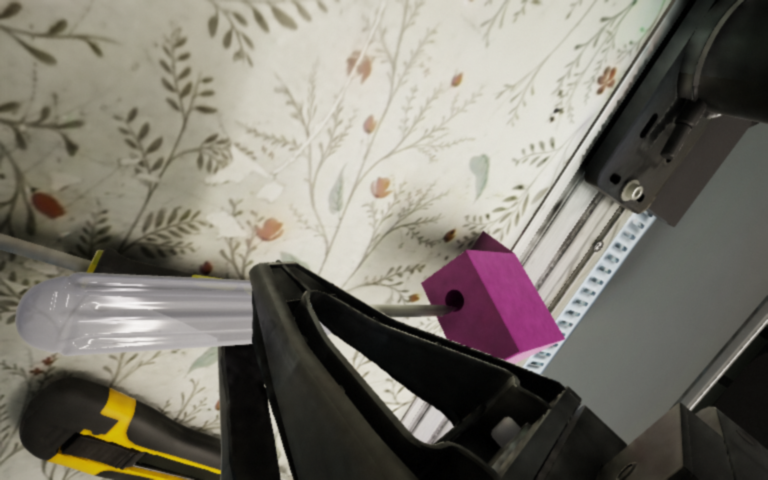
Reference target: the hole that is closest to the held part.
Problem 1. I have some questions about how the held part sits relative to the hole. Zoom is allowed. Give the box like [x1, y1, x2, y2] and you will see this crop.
[400, 260, 520, 380]
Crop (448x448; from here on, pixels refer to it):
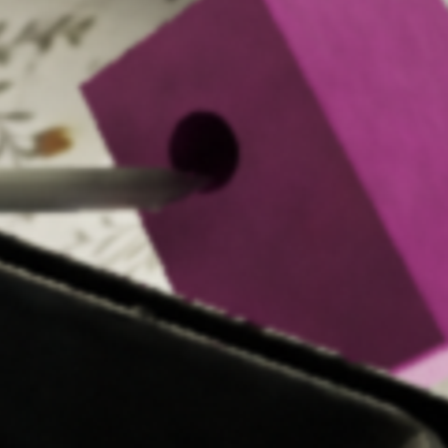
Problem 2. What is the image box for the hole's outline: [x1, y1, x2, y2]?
[168, 110, 239, 193]
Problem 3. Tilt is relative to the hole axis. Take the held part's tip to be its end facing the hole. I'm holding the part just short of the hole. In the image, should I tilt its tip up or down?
Up
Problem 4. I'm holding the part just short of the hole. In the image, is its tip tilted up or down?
Down
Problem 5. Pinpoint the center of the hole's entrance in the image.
(203, 151)
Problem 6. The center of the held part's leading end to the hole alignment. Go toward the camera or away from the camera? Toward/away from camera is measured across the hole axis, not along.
Away
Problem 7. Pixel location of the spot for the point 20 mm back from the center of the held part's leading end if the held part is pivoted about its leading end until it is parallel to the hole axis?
(92, 199)
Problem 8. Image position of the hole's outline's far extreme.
(168, 155)
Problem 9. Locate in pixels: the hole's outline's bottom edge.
(208, 194)
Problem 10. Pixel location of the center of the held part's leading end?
(197, 188)
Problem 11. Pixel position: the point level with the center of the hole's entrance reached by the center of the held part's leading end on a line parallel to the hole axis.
(248, 182)
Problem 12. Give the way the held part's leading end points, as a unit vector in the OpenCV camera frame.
[0.67, 0.12, 0.74]
